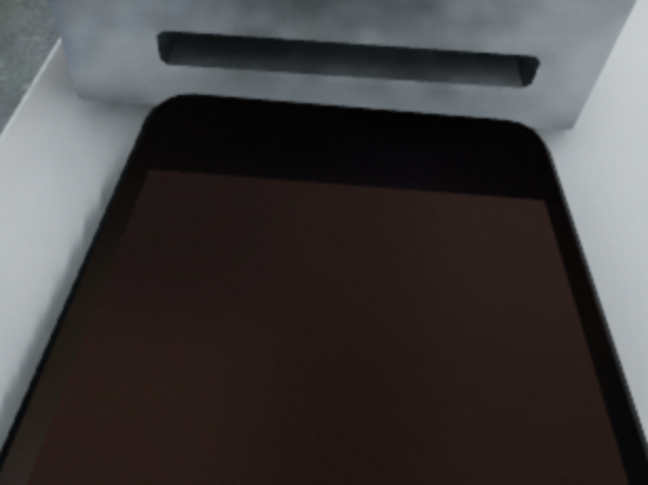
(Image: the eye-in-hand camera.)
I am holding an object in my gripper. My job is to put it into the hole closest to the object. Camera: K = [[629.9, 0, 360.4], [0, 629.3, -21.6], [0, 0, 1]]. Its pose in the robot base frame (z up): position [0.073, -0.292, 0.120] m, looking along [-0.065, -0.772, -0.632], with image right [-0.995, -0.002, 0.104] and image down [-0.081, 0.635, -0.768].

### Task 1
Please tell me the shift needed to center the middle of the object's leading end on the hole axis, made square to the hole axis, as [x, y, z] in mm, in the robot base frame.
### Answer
[0.8, 0.0, 7.2]
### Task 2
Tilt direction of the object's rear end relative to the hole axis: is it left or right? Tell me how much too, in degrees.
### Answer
Left, 1 degree
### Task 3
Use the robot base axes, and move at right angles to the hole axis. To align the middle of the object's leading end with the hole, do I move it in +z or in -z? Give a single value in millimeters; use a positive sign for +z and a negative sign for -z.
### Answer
7.2
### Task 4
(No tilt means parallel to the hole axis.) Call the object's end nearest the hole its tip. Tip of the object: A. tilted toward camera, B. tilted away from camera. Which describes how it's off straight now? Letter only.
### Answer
B
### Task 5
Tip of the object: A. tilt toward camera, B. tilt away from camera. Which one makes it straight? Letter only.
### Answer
A
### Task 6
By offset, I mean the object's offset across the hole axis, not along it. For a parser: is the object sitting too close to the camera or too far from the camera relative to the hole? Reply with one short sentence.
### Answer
It is too far from the camera.
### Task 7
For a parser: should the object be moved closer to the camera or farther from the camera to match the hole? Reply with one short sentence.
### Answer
It should be moved closer to the camera.
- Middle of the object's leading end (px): (350, 118)
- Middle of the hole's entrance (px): (350, 60)
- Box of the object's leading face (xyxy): [174, 87, 525, 147]
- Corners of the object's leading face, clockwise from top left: (174, 87), (525, 116), (516, 147), (176, 119)
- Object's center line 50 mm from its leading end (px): (341, 360)
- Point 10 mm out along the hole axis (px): (349, 96)
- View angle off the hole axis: 47 degrees
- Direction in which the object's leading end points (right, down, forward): [0.01, -0.51, 0.86]
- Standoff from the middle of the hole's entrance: 9.8 mm
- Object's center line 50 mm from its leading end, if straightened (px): (345, 384)
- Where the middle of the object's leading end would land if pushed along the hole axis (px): (350, 82)
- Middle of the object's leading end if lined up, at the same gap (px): (349, 95)
